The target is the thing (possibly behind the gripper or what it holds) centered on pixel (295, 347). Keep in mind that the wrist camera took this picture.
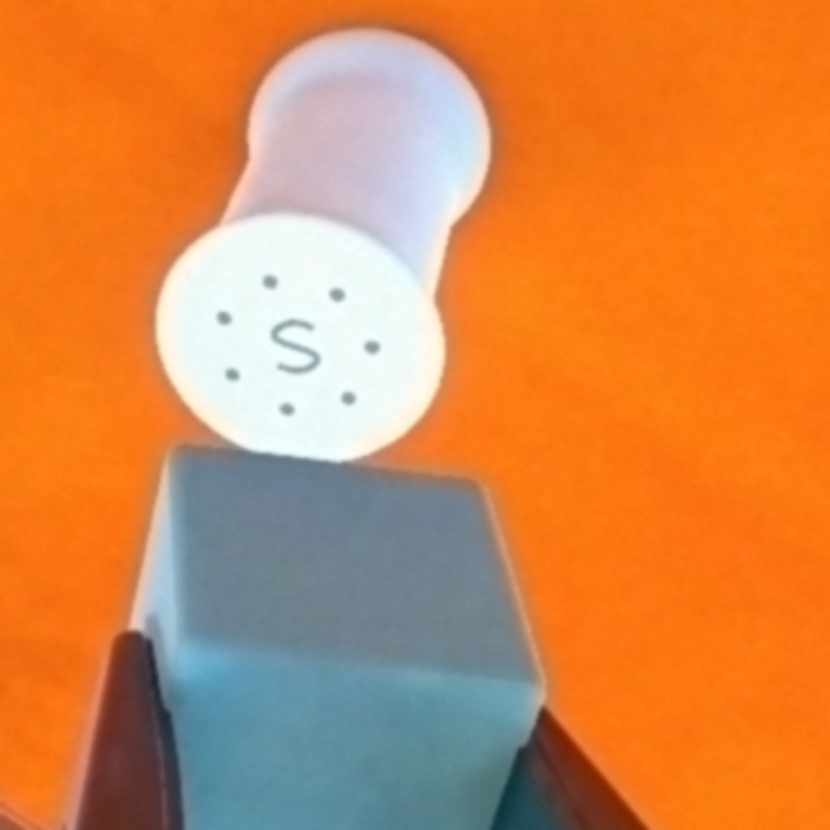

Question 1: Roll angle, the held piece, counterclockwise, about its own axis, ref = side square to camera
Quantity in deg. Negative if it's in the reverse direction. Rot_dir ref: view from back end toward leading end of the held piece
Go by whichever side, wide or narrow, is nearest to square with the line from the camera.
-19
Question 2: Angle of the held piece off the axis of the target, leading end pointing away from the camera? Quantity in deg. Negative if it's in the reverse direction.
3
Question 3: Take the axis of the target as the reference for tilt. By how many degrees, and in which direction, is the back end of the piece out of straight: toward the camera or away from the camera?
3°, toward the camera
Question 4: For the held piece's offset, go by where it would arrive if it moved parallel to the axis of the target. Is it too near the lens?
Yes
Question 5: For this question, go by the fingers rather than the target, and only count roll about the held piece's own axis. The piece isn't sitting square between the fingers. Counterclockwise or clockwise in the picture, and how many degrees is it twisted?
Clockwise, 2°
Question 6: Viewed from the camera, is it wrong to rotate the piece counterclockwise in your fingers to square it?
No
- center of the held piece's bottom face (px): (296, 575)
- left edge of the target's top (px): (156, 303)
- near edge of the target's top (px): (333, 224)
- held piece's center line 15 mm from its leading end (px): (317, 714)
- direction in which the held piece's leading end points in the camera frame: [-0.02, -0.53, 0.85]
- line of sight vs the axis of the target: 33 degrees
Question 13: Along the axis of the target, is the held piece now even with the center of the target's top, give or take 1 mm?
no
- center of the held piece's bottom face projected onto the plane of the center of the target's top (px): (381, 281)
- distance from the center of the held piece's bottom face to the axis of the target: 11.9 mm
